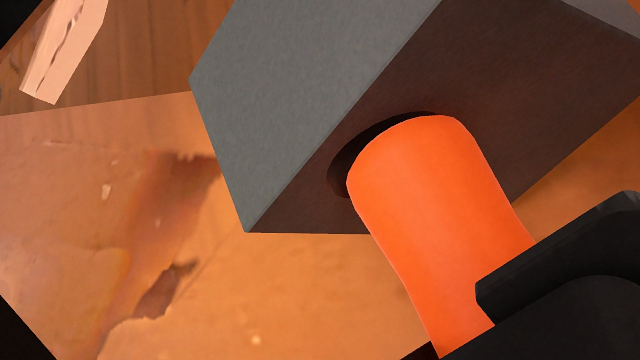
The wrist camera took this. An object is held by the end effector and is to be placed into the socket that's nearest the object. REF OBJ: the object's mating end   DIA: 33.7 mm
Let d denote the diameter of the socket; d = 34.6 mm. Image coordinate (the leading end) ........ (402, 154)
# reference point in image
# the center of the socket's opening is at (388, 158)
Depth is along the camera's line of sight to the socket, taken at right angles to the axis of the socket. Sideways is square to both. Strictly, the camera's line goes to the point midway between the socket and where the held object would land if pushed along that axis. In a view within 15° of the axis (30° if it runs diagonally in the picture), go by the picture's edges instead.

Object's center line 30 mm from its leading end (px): (460, 252)
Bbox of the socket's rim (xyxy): [325, 110, 450, 199]
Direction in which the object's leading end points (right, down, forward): [-0.38, -0.77, 0.52]
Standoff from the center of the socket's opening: 1 mm
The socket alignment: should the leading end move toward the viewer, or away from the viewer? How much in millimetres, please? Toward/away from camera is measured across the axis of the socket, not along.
Away, 1 mm
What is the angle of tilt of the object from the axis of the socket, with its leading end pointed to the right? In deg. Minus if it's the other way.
-1.2
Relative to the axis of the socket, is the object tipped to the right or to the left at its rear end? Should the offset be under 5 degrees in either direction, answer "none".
none
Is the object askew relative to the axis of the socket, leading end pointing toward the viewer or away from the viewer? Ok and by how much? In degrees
Away, 0.6 degrees
